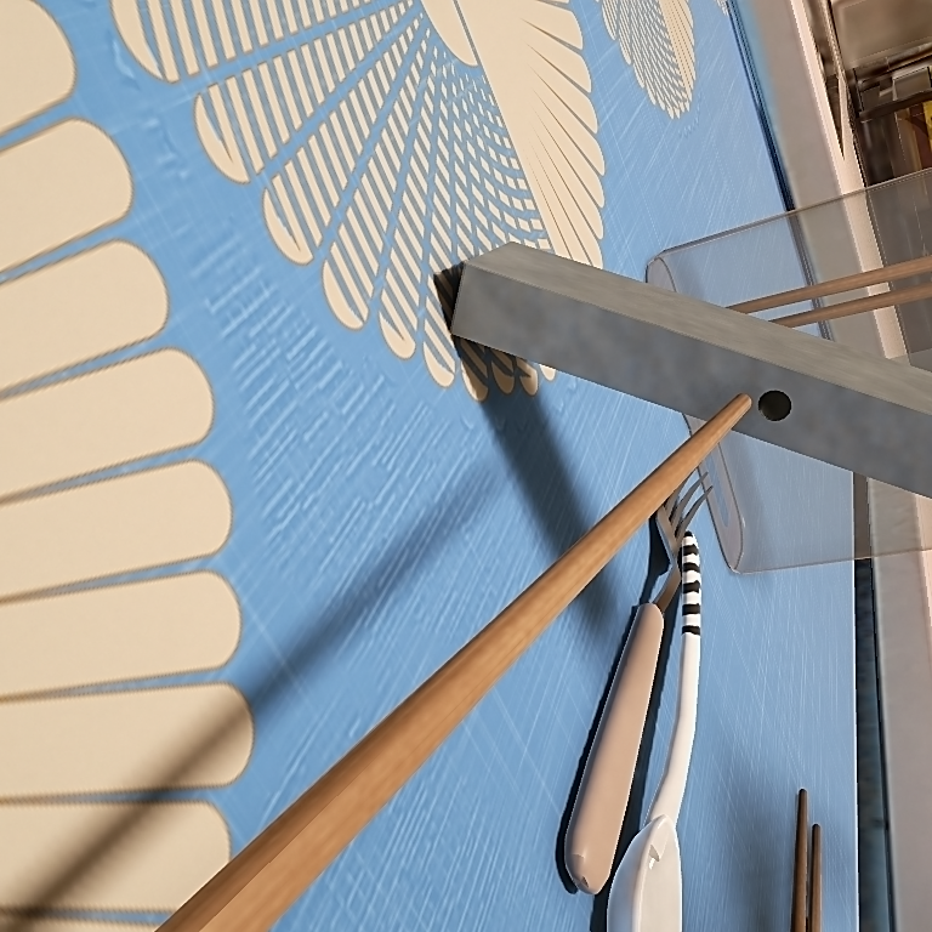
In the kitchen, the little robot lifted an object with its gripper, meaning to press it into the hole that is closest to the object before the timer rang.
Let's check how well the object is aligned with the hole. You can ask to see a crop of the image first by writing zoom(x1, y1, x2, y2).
zoom(700, 360, 830, 490)
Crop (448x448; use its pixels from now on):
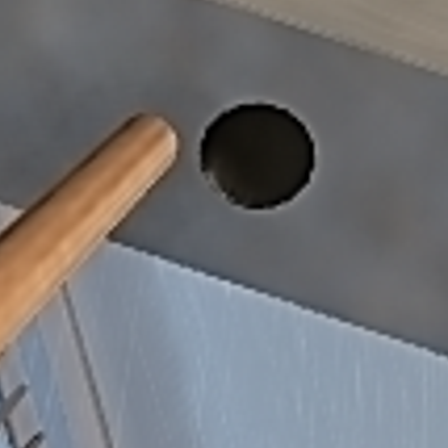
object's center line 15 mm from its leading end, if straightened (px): (116, 215)
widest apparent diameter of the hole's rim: 116 px
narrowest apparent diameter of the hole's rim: 105 px
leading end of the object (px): (152, 137)
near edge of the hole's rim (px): (277, 105)
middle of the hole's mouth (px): (256, 156)
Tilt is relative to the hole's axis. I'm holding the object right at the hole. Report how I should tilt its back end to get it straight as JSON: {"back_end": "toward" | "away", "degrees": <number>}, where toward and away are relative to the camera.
{"back_end": "toward", "degrees": 6}
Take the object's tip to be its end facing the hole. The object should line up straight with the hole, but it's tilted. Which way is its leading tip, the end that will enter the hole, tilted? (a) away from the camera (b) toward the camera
b
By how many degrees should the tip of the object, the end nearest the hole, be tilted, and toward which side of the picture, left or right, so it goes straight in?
9° to the left
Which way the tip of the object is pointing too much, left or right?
It points too much to the right.
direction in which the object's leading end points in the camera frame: [0.54, -0.38, 0.76]
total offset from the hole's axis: 6.1 mm
